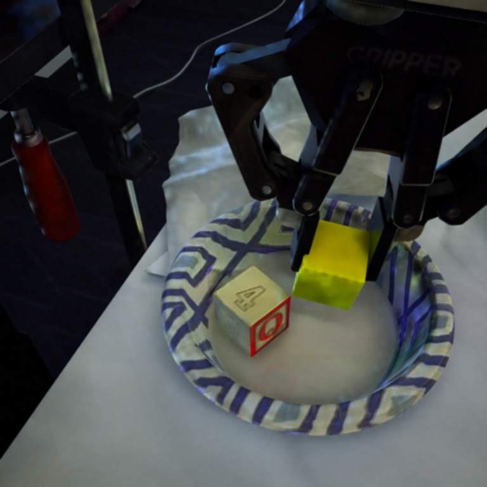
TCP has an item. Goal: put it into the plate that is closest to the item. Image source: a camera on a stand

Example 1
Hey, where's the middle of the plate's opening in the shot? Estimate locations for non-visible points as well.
(305, 291)

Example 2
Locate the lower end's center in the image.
(324, 279)

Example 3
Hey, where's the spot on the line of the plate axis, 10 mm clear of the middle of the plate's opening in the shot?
(306, 278)

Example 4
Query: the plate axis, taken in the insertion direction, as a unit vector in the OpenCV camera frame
[0.02, 0.68, 0.73]

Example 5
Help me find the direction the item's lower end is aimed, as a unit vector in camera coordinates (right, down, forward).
[-0.09, 0.55, 0.83]

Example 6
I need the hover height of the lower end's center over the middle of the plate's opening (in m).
0.0059 m

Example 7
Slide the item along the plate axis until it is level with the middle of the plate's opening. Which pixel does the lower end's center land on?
(323, 286)

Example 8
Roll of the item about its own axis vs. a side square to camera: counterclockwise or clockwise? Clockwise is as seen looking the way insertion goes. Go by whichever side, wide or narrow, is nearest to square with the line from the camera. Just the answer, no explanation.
counterclockwise

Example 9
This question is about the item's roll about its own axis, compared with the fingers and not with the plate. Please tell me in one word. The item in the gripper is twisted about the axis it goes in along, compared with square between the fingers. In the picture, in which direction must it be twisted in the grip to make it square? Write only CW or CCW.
CCW

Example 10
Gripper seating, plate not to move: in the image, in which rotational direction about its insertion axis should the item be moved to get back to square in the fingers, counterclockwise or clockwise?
Counterclockwise

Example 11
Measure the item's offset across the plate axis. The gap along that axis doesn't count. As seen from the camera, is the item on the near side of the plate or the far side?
far

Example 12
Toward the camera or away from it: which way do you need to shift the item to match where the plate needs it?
Toward

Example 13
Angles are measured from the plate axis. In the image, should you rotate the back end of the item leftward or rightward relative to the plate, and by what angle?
Leftward, 8°

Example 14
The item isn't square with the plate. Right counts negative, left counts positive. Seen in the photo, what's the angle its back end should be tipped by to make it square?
8°

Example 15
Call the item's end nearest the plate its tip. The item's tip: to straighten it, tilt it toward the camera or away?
Toward, by 8°.

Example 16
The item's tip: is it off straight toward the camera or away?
Away, by 8°.
